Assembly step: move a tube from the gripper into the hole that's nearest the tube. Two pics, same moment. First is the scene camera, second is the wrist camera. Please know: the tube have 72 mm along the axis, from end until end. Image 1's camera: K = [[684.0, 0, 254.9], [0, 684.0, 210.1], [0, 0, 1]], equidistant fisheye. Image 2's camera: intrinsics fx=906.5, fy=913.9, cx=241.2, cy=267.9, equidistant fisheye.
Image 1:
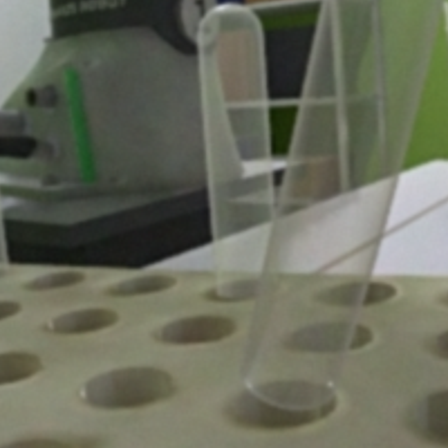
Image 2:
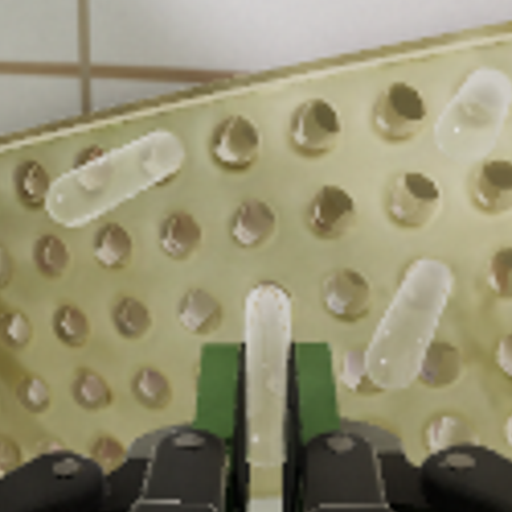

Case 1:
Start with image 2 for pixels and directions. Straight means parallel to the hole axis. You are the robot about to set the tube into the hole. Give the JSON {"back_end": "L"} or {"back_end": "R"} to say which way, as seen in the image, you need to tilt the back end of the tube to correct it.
{"back_end": "L"}
